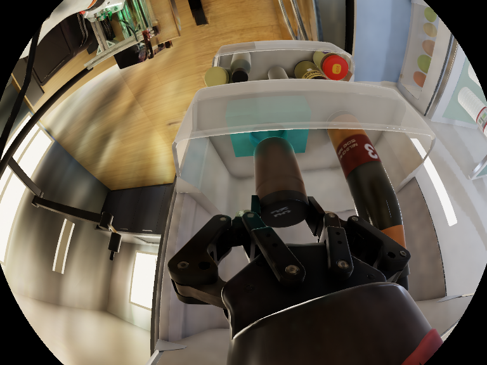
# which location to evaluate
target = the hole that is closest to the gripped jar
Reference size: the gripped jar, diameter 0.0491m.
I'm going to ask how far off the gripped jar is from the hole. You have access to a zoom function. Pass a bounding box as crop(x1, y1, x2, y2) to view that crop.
crop(170, 90, 340, 260)
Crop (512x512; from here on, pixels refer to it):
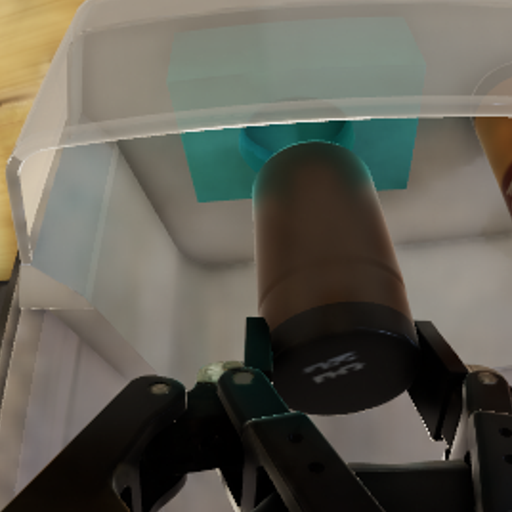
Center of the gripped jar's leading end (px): (311, 185)
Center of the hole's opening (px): (297, 142)
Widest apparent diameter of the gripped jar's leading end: 112 px
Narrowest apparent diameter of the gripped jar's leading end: 88 px
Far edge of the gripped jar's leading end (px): (316, 226)
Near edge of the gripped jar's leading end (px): (305, 138)
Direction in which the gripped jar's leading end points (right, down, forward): [0.01, -0.74, 0.68]
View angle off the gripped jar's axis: 38°
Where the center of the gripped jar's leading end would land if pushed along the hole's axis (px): (307, 152)
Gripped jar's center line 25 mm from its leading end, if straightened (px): (317, 233)
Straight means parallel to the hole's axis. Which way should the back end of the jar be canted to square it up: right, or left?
It should be canted left.
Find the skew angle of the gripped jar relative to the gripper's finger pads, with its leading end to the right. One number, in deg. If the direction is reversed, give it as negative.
-2
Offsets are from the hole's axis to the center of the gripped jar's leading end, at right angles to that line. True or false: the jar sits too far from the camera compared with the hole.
True
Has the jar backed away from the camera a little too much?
Yes
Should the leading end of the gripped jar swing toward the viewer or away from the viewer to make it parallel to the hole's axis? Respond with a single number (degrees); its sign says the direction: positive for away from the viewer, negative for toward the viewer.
-9
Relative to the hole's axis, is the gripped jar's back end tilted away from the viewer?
No
